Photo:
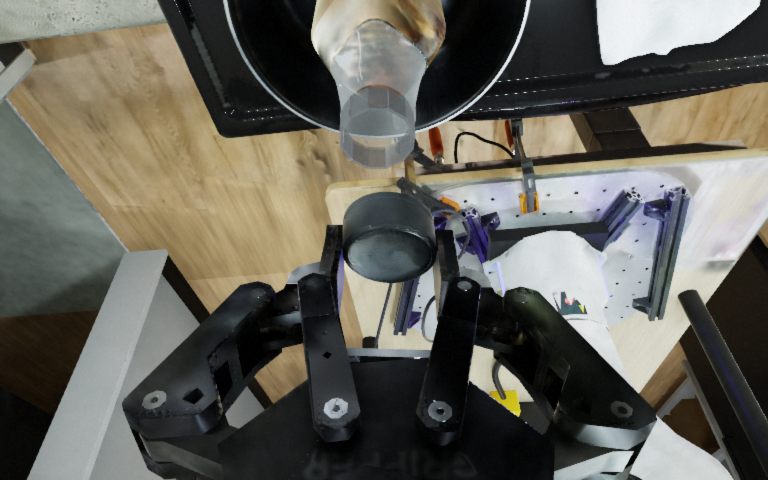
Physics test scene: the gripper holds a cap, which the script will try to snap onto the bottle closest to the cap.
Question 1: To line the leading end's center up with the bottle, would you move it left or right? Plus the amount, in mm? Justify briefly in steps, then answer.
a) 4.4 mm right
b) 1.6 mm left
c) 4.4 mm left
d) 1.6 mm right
Leading end at [388, 222], bottle at [377, 140]
Gap along the axis ≈ 32.2 mm
Pushed straight on, it lands at [387, 174]
Its miss has a component of 9.5 px right
Scale that way ≈ 2.14 px/mm
Offset = 9.5 / 2.14 = 4.4 mm
So: c
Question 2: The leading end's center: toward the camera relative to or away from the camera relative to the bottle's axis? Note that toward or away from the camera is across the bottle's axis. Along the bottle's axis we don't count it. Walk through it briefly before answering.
Leading end at [388, 222], bottle at [377, 140]
Gap along the axis ≈ 32.2 mm
Pushed straight on, it lands at [387, 174]
Its miss has a component of 33.8 px away from the camera
Scale that way ≈ 1.69 px/mm
Offset = 33.8 / 1.69 = 20.0 mm
So: Away
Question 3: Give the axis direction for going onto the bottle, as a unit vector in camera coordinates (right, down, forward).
[-0.01, -0.76, 0.65]
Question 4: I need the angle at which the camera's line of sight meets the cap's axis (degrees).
48
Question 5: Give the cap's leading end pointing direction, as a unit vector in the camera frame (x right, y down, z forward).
[-0.01, -0.76, 0.64]
